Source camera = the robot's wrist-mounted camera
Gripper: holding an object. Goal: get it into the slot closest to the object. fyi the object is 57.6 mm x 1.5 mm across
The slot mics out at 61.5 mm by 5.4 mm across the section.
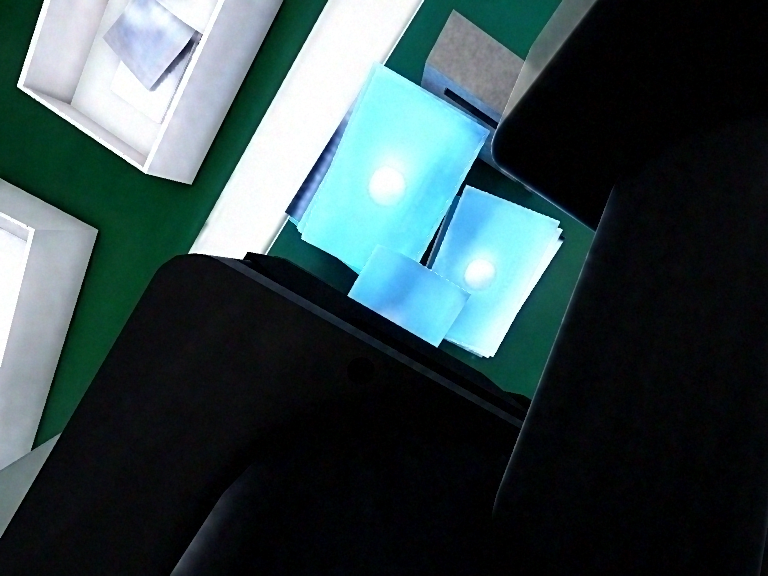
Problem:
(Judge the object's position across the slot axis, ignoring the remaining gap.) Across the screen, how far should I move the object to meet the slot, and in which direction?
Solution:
5.7 mm to the left
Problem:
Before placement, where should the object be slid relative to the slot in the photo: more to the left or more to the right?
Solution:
It should be slid more to the left.
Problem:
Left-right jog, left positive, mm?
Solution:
5.7 mm
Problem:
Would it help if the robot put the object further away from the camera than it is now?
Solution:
No
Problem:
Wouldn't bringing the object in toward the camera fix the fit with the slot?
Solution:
Yes
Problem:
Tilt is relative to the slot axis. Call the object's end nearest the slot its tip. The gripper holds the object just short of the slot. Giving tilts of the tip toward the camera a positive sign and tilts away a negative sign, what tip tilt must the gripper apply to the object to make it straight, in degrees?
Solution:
+5°
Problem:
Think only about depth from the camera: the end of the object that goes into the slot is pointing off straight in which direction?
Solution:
Away from the camera
